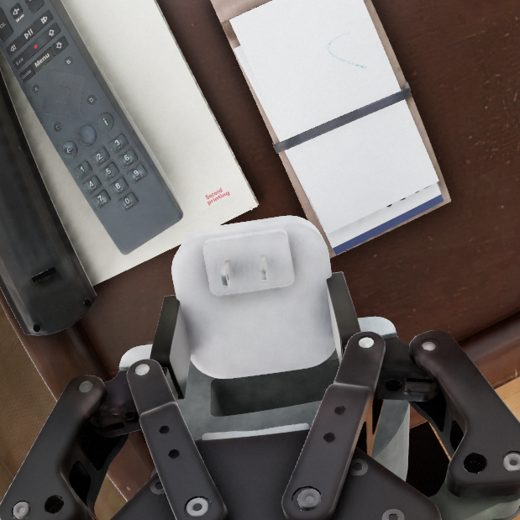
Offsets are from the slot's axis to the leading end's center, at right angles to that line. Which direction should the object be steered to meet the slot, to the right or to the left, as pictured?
It should be steered to the right.
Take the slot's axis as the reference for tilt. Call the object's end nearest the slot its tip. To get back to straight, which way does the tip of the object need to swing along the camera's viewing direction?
Away from the camera
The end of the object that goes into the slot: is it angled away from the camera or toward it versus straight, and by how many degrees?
Toward the camera, 14°
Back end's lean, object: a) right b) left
a
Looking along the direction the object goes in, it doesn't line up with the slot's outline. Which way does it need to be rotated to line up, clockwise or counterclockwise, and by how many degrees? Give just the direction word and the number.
counterclockwise 2
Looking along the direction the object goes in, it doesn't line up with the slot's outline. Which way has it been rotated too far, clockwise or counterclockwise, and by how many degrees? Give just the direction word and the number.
clockwise 2
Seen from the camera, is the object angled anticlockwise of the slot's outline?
No
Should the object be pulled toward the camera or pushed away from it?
pulled
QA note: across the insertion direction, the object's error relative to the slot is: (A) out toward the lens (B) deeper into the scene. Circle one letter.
B
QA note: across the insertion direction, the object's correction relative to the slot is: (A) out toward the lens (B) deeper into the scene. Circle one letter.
A
